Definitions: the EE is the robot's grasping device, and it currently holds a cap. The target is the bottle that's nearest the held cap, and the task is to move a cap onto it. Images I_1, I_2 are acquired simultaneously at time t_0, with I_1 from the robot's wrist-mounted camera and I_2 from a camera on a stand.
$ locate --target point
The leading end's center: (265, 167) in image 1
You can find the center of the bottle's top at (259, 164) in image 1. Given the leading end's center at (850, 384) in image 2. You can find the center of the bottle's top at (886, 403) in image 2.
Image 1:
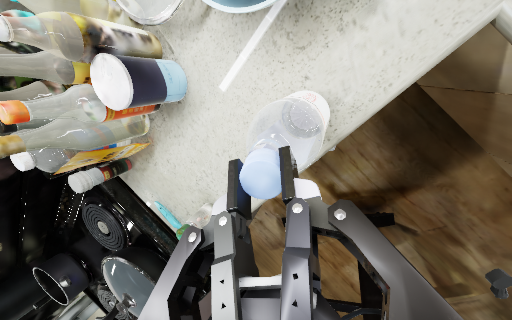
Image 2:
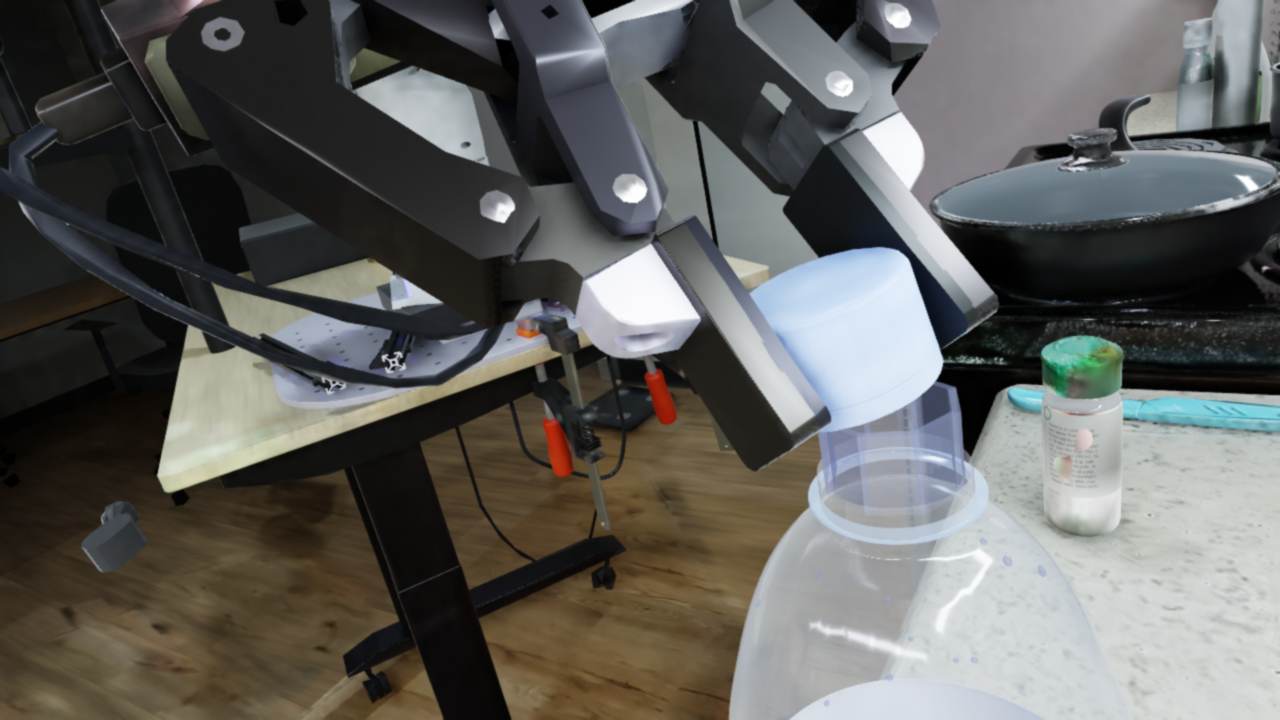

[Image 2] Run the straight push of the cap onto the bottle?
Not yet. Swing the cap's rear end 12° right, pivoting on its leading end. Move the cap 5.4 mm right and 3.0 mm away from the camera. Then guide it straight on.

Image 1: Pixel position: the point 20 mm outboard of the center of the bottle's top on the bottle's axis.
(249, 175)

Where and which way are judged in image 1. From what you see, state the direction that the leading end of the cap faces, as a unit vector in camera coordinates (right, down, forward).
[0.16, -0.42, 0.90]

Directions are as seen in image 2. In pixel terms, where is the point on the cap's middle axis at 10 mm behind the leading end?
(831, 331)

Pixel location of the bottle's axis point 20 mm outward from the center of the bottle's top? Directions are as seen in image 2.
(875, 293)

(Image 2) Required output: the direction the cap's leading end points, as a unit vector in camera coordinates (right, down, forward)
[0.39, 0.86, 0.31]

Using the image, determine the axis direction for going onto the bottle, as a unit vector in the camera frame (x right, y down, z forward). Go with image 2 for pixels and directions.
[0.20, 0.92, 0.35]

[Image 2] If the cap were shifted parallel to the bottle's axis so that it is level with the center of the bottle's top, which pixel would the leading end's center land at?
(854, 414)

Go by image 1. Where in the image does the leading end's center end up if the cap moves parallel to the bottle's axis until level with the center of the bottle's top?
(267, 164)

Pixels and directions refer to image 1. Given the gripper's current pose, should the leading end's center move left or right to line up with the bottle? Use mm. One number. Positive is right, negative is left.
-6.1

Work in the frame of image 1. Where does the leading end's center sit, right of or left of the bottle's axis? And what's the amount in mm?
6.1 mm right

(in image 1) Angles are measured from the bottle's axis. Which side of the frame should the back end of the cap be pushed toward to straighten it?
Left
